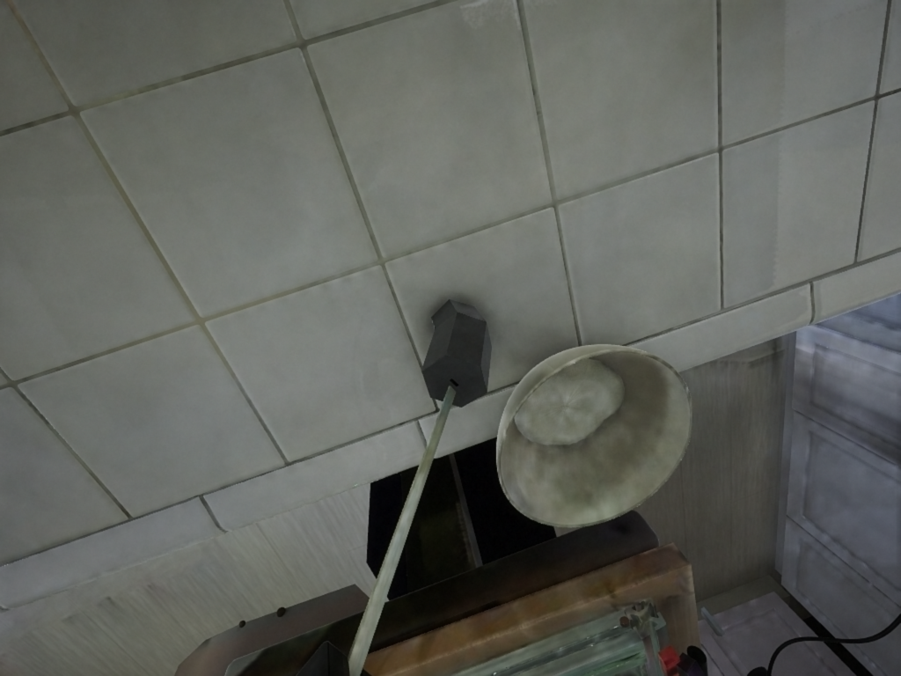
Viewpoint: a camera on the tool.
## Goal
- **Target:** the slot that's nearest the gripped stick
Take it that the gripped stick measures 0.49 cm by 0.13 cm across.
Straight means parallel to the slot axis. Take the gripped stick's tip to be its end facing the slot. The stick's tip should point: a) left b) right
a
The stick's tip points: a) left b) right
b
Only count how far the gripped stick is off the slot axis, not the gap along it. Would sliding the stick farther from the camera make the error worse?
Yes
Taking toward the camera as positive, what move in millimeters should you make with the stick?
1.8 mm
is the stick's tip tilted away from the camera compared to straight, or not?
yes
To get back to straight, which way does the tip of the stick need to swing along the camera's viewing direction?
Toward the camera
